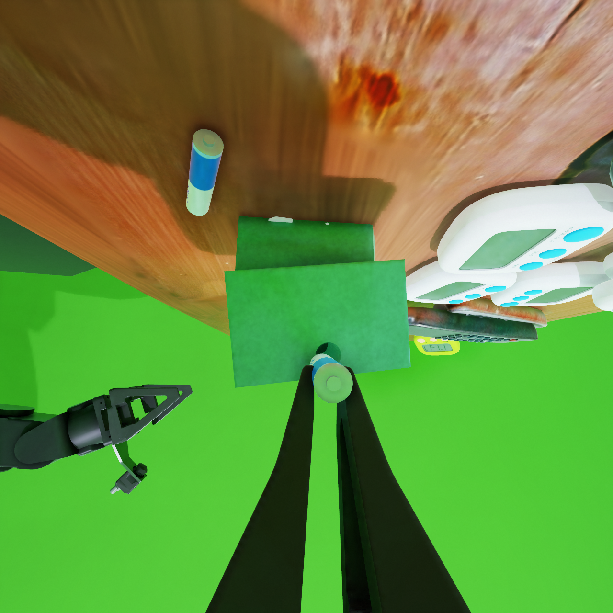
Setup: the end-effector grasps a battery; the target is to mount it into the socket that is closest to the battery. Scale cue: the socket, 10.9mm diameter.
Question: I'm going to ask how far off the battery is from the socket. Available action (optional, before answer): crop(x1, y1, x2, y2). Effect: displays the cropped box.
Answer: crop(270, 300, 380, 410)
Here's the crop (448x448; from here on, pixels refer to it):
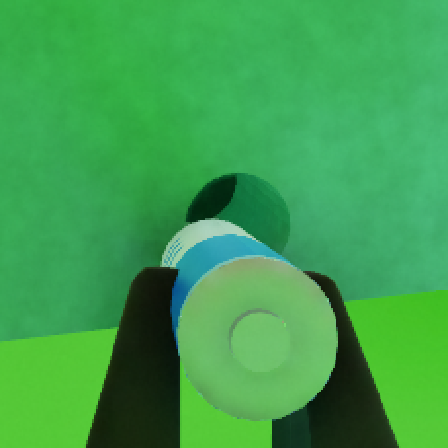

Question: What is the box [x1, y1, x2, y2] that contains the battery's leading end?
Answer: [160, 218, 262, 322]

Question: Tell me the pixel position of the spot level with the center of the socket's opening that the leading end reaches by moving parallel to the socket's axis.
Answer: (208, 265)

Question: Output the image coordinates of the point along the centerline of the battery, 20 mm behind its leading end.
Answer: (227, 294)

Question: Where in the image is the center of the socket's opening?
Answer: (237, 226)

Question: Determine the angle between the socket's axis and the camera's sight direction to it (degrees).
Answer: 17

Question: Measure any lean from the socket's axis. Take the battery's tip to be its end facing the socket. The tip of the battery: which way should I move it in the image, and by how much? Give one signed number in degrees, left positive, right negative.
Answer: 7°

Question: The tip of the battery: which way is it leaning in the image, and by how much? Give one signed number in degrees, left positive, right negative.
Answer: -7°

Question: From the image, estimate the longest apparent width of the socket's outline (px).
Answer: 108

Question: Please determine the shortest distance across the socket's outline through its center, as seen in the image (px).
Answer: 103

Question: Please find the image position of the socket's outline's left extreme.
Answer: (184, 227)

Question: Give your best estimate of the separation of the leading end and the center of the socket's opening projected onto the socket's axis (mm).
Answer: 2

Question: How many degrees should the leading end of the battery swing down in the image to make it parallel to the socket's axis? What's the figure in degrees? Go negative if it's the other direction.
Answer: -9

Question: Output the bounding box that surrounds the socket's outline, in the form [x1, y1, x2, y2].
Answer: [184, 173, 290, 279]

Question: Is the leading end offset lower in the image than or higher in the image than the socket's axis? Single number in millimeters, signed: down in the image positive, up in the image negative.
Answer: 4

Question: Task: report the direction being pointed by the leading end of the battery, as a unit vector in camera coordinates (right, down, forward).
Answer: [-0.01, 0.10, 0.99]
